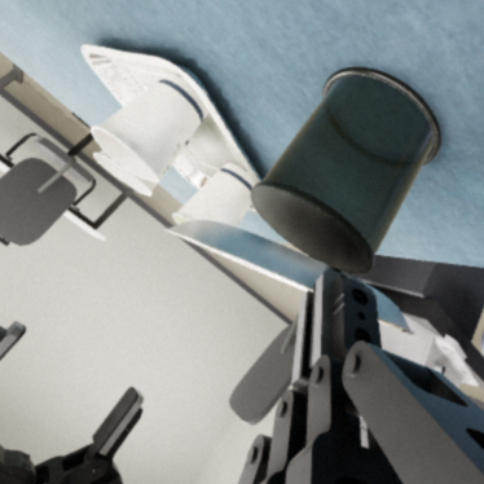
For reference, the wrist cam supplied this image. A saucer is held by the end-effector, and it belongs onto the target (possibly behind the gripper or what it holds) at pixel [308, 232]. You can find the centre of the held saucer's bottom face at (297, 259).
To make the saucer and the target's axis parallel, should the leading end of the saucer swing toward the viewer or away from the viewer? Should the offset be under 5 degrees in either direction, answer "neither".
Away
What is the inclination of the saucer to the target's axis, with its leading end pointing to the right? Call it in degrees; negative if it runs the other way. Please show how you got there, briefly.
Leading end at (297, 259)
10 mm back along its center line: (290, 276)
If it were straight, that would be at (287, 274)
The difference has a component of 3.3 px to the right
At about 1.85 px/mm, that's 3.3 / 1.85 = 1.8 mm
Its rear end leans asin(1.8 / 10) = 10° that way, so its leading end points to the left
=> -10
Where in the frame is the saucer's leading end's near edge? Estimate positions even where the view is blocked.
(307, 253)
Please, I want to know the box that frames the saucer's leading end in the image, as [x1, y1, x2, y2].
[206, 217, 390, 298]
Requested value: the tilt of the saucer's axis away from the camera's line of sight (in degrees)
86
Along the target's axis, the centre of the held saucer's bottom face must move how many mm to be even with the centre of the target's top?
18.8 mm
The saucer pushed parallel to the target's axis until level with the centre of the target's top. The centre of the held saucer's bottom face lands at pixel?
(315, 231)
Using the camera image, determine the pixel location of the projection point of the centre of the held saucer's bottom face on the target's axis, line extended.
(290, 259)
